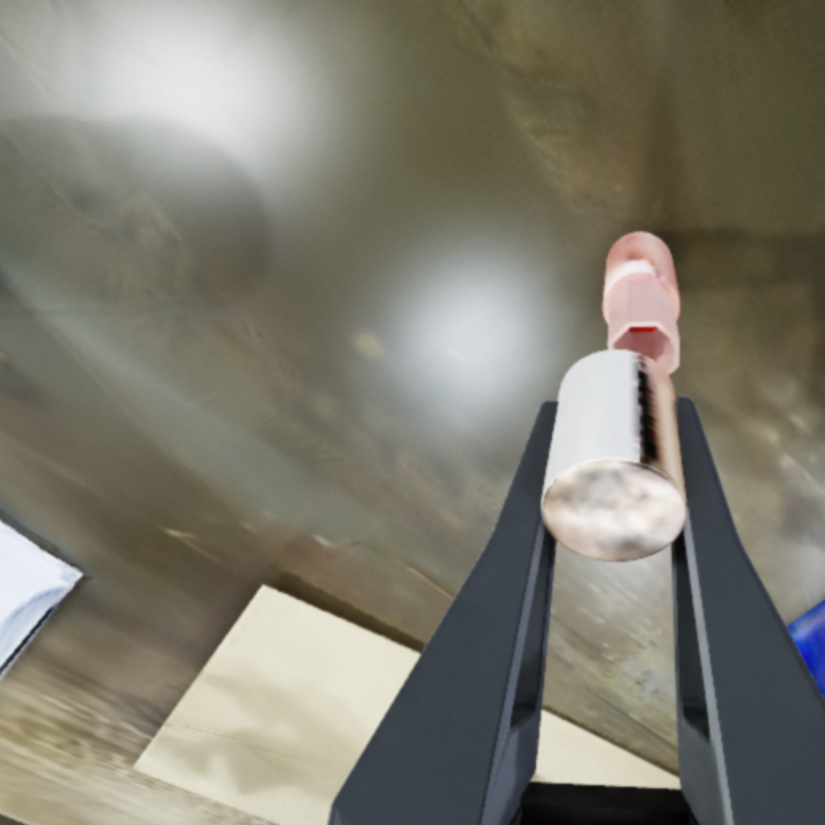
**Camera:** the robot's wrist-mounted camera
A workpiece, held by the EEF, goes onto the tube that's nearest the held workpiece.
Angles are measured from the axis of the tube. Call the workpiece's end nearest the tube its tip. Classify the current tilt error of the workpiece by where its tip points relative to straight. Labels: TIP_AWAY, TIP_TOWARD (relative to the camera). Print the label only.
TIP_TOWARD
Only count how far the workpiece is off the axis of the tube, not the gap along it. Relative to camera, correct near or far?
Far
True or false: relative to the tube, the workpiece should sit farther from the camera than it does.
True
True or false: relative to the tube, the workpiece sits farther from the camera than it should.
False
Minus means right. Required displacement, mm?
-6.6 mm
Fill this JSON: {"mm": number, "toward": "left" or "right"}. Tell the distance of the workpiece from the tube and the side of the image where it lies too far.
{"mm": 6.6, "toward": "left"}
